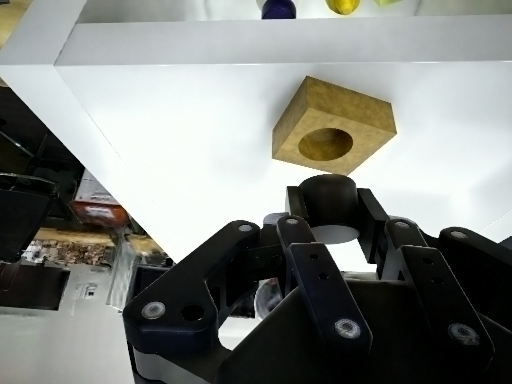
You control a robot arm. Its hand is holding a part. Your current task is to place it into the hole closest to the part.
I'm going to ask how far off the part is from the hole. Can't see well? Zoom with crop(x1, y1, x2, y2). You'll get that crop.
crop(230, 70, 430, 270)
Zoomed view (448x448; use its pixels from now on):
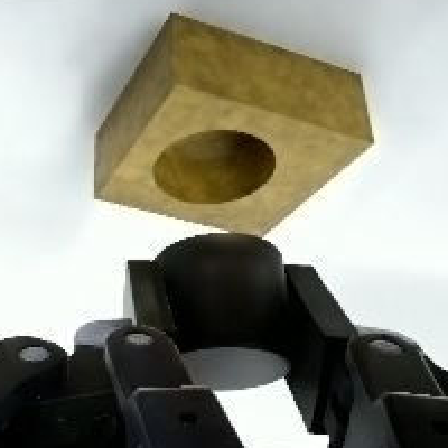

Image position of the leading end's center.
(215, 264)

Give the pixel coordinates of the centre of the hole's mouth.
(213, 169)

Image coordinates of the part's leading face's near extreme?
(213, 231)

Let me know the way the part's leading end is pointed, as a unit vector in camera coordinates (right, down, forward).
[0.05, -0.89, 0.46]

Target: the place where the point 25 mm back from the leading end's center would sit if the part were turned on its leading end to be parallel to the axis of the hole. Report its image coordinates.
(222, 364)

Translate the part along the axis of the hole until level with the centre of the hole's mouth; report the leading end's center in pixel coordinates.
(209, 158)

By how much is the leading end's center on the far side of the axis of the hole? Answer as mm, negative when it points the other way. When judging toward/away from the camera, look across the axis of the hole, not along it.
-4.8

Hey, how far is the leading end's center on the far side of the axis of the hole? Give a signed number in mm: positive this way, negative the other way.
-4.8

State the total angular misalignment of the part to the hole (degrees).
1.3°
